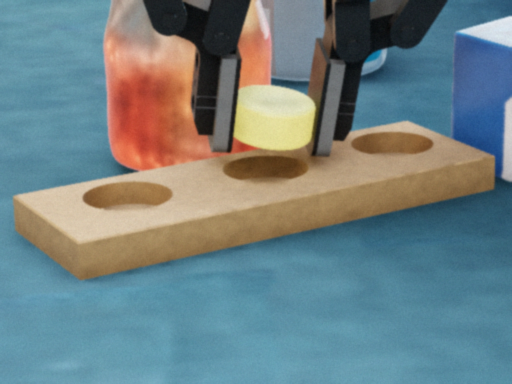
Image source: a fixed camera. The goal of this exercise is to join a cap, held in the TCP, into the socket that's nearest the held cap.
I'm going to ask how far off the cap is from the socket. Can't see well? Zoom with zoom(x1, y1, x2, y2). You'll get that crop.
zoom(180, 60, 330, 210)
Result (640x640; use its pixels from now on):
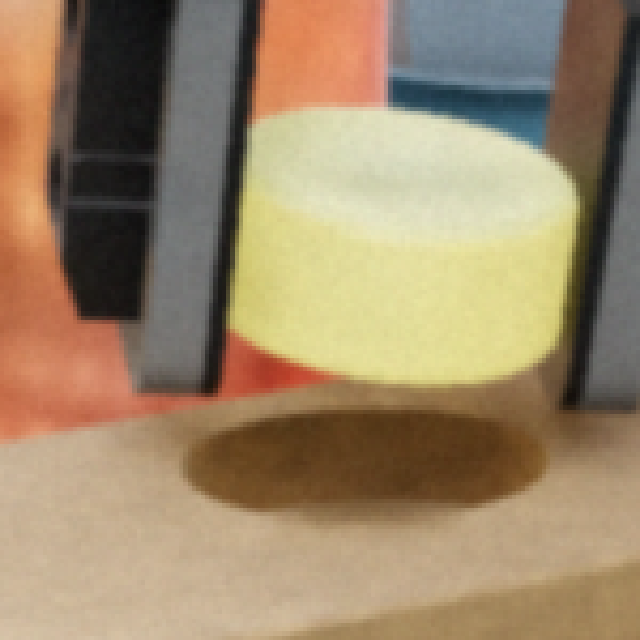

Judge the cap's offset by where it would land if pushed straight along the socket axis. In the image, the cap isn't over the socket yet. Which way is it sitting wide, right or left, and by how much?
Right, 1.6 mm

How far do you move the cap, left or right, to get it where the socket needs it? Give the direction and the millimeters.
1.6 mm left

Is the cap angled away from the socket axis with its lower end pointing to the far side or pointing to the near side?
Far side

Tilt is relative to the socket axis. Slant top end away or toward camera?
away

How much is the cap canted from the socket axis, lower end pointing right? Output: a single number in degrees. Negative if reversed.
-8.5

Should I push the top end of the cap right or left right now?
Left

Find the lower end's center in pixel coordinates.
(381, 320)

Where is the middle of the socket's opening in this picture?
(365, 462)

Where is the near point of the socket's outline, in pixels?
(366, 520)

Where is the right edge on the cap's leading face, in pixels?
(557, 341)

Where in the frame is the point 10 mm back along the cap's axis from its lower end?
(397, 208)

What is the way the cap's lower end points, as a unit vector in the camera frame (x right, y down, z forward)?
[-0.13, 0.91, 0.40]

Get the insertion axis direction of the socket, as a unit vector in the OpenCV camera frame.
[0.02, 0.95, 0.32]

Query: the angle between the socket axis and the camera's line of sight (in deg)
72.2

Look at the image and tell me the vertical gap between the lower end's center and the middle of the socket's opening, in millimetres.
11.1

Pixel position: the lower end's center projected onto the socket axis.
(362, 333)

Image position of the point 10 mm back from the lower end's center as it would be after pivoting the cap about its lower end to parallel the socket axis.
(379, 203)

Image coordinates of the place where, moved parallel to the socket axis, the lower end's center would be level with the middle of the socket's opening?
(384, 448)
